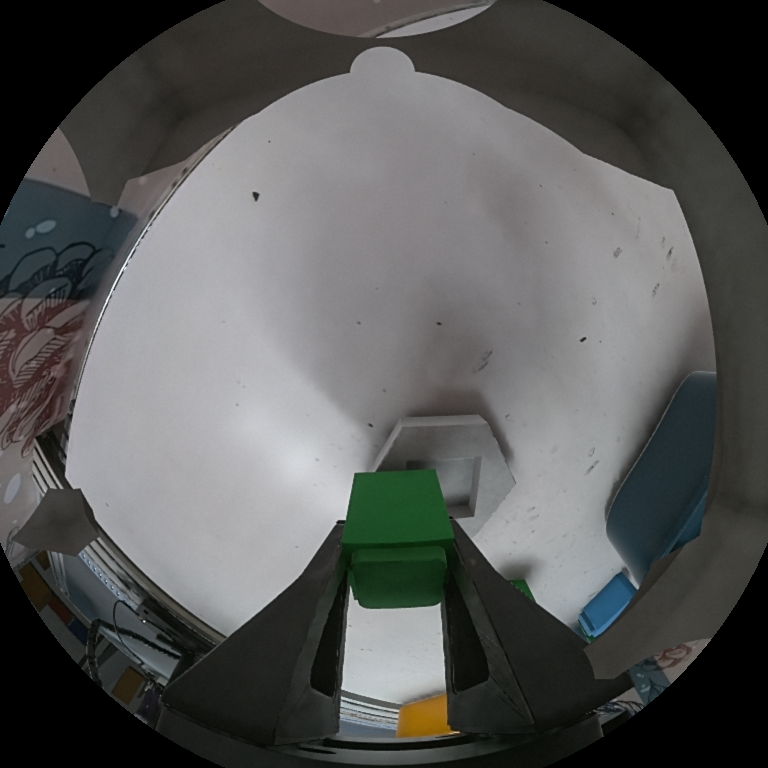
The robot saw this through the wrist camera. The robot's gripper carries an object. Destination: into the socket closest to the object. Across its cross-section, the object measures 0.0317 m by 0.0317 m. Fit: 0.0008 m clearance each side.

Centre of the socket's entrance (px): [442, 491]
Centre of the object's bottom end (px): [396, 502]
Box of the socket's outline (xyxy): [405, 456, 481, 522]
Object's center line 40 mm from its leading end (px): [399, 579]
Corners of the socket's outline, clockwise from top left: [406, 460], [481, 456], [474, 516], [405, 522]
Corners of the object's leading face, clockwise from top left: [354, 472], [435, 468], [433, 527], [361, 530]
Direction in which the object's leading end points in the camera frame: [0.01, -0.26, 0.97]
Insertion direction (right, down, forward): [0.01, -0.19, 0.98]
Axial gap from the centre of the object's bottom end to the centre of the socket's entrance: 9.1 mm
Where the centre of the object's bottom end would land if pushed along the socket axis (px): [395, 491]
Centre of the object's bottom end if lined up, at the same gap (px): [446, 502]
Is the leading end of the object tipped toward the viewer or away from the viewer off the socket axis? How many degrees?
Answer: Toward, 4°
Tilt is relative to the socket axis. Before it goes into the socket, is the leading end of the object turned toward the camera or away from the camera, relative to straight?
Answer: toward
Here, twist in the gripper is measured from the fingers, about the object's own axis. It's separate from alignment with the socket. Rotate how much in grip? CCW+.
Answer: -2°
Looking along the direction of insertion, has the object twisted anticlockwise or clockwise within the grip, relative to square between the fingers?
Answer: anticlockwise
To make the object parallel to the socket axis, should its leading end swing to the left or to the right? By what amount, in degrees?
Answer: Left, 1°
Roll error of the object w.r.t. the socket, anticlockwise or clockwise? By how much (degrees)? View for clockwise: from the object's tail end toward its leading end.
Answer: Anticlockwise, 1°
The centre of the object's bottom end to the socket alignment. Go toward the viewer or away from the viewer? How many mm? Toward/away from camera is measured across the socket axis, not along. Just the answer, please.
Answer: Away, 5.2 mm
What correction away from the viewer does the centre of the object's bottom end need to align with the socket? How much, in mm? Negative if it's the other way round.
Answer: 5.2
